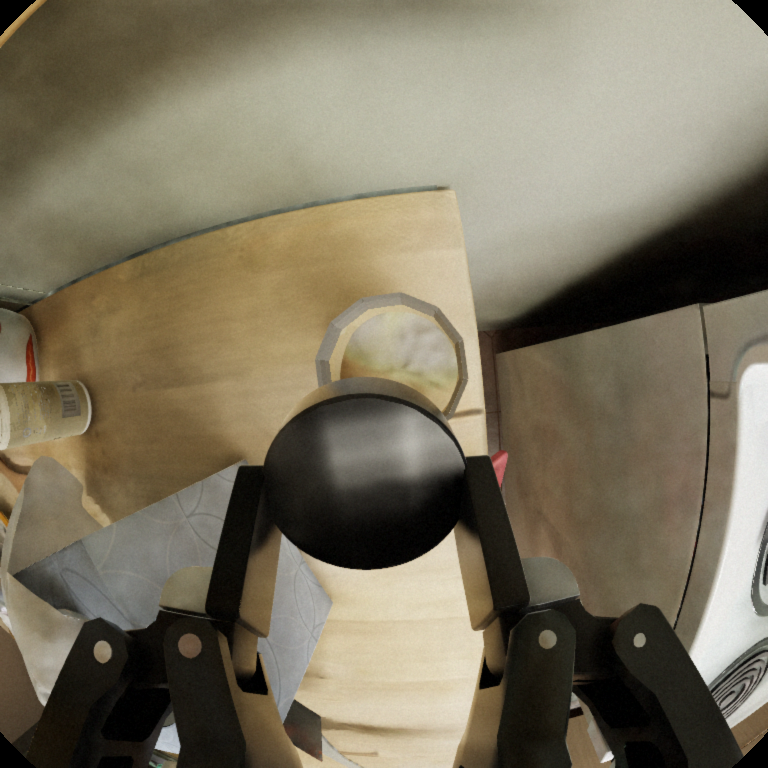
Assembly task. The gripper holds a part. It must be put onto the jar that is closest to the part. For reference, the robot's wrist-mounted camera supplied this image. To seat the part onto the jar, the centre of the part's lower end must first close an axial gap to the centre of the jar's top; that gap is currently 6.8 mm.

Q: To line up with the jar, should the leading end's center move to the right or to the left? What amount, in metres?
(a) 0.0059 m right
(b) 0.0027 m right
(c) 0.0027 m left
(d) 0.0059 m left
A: a
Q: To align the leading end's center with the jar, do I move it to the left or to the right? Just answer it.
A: right
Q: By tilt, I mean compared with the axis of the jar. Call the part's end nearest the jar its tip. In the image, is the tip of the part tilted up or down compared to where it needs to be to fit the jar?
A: up
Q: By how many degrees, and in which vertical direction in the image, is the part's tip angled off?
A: 13° up
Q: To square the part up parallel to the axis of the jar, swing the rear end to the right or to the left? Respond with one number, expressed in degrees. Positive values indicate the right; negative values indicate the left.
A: -8
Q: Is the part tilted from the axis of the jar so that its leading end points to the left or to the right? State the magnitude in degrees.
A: 8° left
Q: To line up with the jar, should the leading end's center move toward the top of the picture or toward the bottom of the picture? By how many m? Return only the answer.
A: 0.0257 m up
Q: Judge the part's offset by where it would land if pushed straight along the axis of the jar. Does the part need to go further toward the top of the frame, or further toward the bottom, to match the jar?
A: Further toward the top
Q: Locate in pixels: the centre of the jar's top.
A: [390, 369]
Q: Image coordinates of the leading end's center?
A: [365, 467]
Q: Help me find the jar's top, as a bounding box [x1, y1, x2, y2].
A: [316, 293, 466, 444]
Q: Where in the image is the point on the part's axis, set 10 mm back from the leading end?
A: [365, 486]
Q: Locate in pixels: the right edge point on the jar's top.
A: [468, 369]
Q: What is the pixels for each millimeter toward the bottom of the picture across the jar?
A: 3.7
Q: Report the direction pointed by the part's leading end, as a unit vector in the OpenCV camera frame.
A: [-0.04, -0.25, 0.97]
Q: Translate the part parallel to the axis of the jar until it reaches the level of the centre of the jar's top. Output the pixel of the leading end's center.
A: [369, 461]
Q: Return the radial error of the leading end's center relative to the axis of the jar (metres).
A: 0.0264
